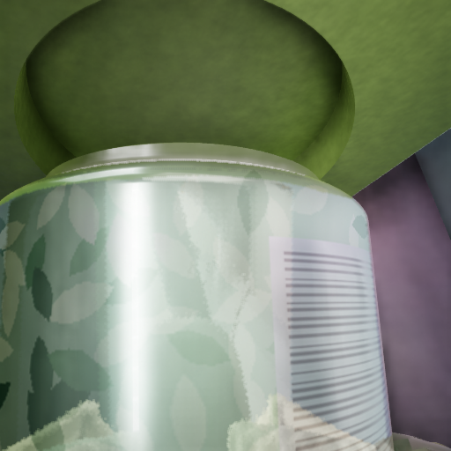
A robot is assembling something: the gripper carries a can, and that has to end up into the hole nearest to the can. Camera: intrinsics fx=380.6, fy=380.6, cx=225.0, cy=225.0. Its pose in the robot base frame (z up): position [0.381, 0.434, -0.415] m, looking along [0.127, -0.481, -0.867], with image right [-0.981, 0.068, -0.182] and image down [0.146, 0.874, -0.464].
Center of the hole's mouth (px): [192, 149]
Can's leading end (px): [187, 196]
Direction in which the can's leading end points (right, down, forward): [-0.03, -0.97, 0.22]
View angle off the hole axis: 50°
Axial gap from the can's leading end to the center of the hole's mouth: 11.9 mm
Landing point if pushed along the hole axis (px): [186, 149]
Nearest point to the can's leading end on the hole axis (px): [193, 196]
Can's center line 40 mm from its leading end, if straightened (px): [192, 426]

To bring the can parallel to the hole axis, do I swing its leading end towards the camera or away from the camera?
Away

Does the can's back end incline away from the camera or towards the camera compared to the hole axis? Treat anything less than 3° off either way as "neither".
Away

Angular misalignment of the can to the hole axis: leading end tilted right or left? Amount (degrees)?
Right, 1°

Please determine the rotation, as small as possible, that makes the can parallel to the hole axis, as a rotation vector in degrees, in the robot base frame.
[15, 0, 5]

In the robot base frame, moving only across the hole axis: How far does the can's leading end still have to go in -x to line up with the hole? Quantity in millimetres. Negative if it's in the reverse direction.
1.2

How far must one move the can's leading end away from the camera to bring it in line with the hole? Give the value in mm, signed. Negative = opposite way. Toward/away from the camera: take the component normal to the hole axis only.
0.1

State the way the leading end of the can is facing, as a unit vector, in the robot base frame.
[-0.09, -0.96, 0.26]
